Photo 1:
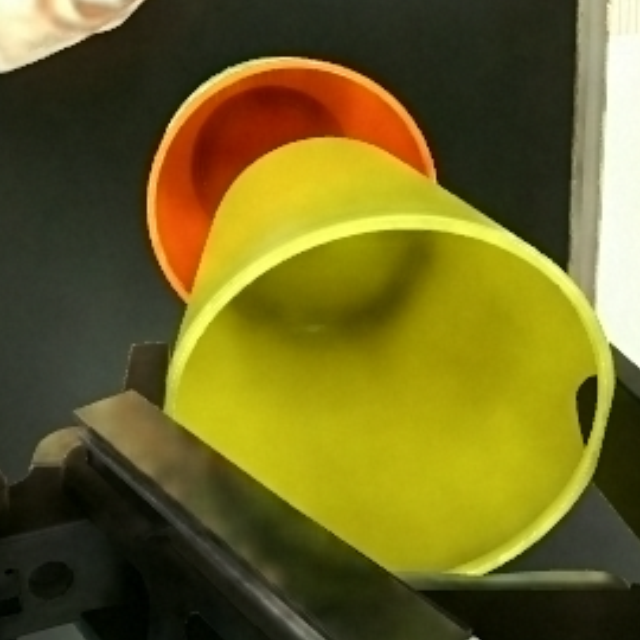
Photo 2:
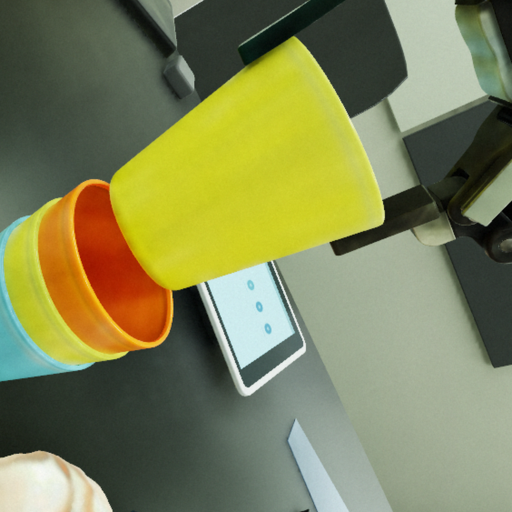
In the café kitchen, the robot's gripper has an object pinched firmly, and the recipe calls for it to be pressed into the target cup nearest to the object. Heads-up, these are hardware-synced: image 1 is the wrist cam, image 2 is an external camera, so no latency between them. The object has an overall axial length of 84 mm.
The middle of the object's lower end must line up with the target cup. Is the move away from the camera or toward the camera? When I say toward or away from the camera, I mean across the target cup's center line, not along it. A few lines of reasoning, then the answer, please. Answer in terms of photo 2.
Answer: Photo 2: leading end at [139, 235], target cup at [128, 260]
Photo 1: leading end at [319, 237], target cup at [292, 207]
Let g be the gap along the axis, d the offset away from photo 2's camera, and s the offset downward in photo 2
s ≈ -8.0 mm
In photo 2 it looks 8.8 mm out along the axis: 0.9 g + 0.44 d + 0.01 s = 8.8
In photo 1 it looks 2.4 mm across the axis (right is positive): -0.72 d - 0.7 s = 2.4
Solving: g = 7.7 mm, d = 4.4 mm
=> Toward
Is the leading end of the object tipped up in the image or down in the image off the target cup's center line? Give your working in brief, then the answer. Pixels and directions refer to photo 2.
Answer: Leading end at [139, 235]
50 mm back along its center line: [247, 177]
If it were straight, that would be at [248, 185]
The difference has a component of 8.2 px up in the image
At about 2.57 px/mm, that's 8.2 / 2.57 = 3.2 mm
Its back end leans asin(3.2 / 50) = 4° that way, so its leading end points down in the image
=> Down
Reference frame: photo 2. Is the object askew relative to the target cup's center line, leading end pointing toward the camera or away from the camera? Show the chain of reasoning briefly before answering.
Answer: If it were straight, the object would be seen about 66° from end-on
It's seen about 76° from end-on
Its back end leans 76 - 66 = 10° away from the camera, so its leading end points toward the camera
=> Toward
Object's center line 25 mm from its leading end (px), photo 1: [334, 279]
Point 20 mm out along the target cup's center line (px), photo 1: [300, 222]
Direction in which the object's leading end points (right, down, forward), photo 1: [-0.02, -0.39, 0.92]
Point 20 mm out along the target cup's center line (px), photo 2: [167, 243]
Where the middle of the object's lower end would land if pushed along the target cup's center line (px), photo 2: [124, 242]
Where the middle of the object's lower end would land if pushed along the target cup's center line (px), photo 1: [316, 231]
